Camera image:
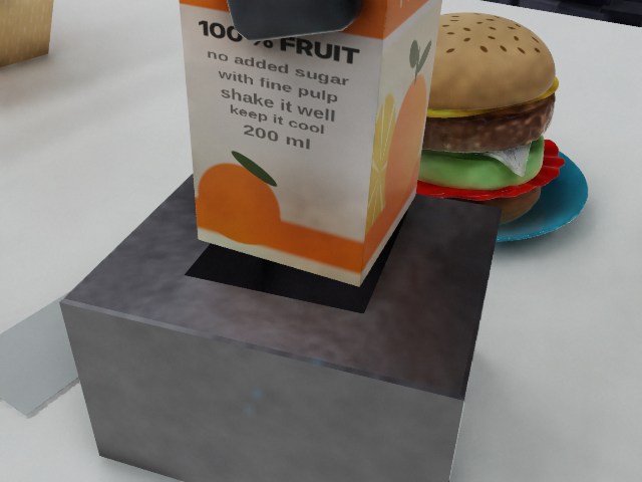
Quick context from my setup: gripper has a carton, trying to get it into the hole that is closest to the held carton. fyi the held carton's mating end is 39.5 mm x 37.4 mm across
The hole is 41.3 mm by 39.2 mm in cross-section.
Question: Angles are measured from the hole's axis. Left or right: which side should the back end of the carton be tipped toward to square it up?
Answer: Left
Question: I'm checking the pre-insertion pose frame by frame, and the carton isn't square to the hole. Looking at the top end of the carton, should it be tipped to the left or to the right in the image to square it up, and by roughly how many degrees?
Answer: To the left, about 2°
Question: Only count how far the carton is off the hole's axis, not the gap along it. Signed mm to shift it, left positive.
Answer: 2.0 mm
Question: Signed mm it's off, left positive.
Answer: -2.0 mm
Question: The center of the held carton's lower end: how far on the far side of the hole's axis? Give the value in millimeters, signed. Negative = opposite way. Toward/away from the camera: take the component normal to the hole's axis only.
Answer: 3.2
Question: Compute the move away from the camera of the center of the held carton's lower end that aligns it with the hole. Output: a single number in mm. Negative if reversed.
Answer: -3.2
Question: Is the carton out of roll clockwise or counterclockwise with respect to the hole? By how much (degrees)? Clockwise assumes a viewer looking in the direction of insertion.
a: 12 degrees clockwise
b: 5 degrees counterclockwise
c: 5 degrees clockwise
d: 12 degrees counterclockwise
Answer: c
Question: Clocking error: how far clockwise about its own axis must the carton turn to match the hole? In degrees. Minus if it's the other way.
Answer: -5
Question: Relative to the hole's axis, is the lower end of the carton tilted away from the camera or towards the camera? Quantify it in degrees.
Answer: away, 1 degree
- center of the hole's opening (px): (304, 240)
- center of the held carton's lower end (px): (313, 216)
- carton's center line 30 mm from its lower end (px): (320, 91)
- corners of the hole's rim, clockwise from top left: (259, 184), (408, 210), (364, 314), (183, 275)
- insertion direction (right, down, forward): [-0.01, 0.83, 0.56]
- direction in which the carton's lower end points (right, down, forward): [-0.05, 0.82, 0.57]
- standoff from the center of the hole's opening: 4.5 mm
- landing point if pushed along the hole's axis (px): (313, 232)
